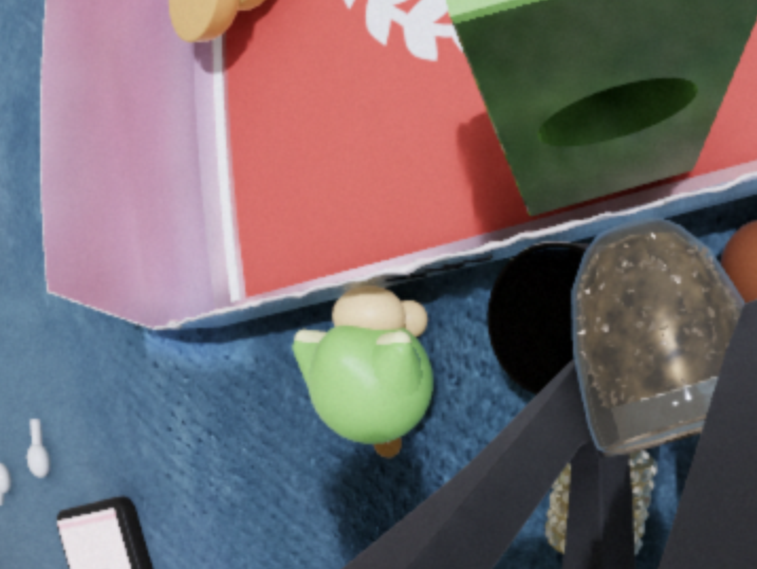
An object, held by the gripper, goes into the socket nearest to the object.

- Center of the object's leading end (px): [628, 228]
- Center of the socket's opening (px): [618, 114]
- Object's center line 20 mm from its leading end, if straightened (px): [664, 344]
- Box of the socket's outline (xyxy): [538, 77, 697, 146]

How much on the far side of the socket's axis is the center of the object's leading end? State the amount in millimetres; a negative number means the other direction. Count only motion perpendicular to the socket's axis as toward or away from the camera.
-10.4

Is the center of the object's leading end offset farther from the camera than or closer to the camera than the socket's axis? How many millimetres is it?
10.4 mm closer
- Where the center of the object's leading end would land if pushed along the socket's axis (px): [590, 103]

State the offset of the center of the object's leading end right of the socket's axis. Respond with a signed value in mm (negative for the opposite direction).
-4.2

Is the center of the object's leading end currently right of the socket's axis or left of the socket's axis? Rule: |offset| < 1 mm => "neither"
Left
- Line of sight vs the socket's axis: 72.7°
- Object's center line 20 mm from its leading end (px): [663, 344]
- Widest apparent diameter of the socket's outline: 167 px
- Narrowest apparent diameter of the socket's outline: 50 px
